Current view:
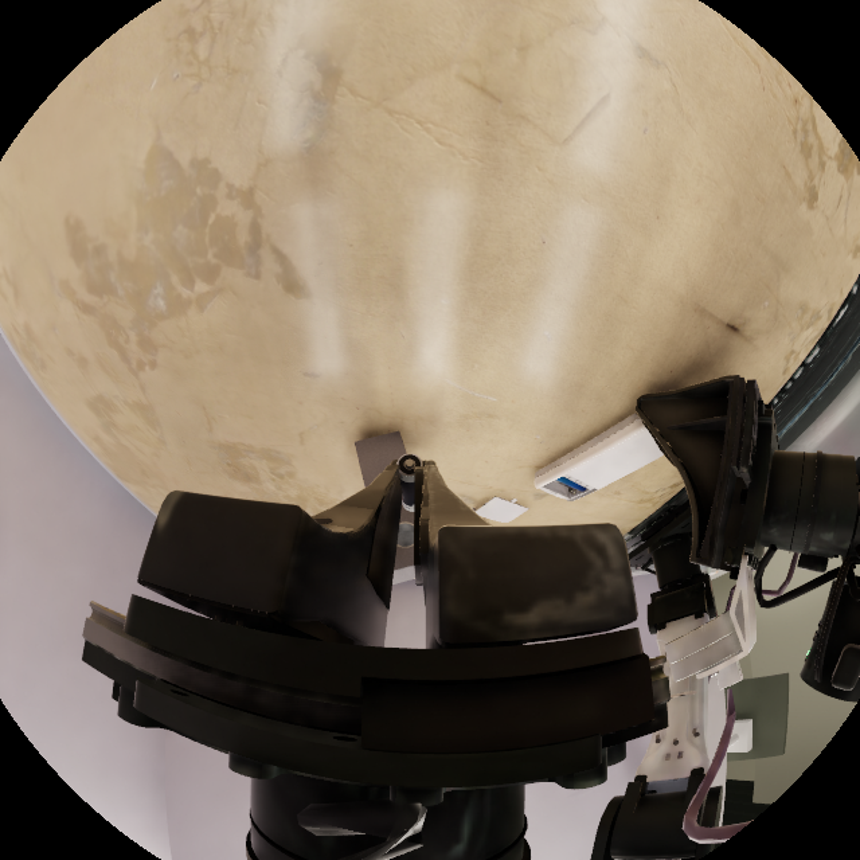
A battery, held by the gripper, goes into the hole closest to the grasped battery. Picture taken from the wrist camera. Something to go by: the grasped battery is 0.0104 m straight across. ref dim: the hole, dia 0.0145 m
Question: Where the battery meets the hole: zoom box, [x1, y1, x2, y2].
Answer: [350, 410, 490, 550]
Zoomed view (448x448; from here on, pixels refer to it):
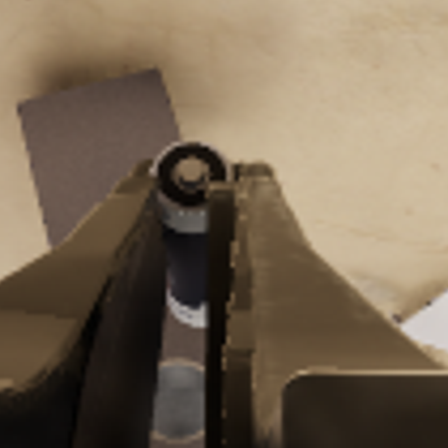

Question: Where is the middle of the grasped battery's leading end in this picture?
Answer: [201, 297]

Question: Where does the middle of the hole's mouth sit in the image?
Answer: [177, 400]

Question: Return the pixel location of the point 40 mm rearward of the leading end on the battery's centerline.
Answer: [192, 183]

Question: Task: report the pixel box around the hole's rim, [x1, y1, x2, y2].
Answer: [137, 364, 217, 438]

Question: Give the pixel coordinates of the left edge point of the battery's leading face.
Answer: [168, 301]

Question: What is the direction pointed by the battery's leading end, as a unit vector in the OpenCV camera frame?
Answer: [-0.01, 0.54, 0.84]

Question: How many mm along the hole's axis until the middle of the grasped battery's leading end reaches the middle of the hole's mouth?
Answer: 32 mm

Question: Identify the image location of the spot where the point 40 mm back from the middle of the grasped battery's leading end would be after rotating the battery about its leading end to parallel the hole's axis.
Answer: [189, 157]

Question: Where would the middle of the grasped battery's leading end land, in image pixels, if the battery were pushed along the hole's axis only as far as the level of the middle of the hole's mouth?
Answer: [208, 375]

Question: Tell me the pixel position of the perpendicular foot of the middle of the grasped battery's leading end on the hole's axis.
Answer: [165, 326]

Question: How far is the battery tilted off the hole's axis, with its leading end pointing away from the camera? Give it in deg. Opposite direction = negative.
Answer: 5

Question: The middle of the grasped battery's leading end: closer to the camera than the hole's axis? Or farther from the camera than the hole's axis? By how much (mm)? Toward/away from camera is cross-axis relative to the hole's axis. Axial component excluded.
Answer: Farther, 4 mm

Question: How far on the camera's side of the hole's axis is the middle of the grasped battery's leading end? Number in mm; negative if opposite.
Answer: -4

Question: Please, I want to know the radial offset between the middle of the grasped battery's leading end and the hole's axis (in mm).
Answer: 7 mm
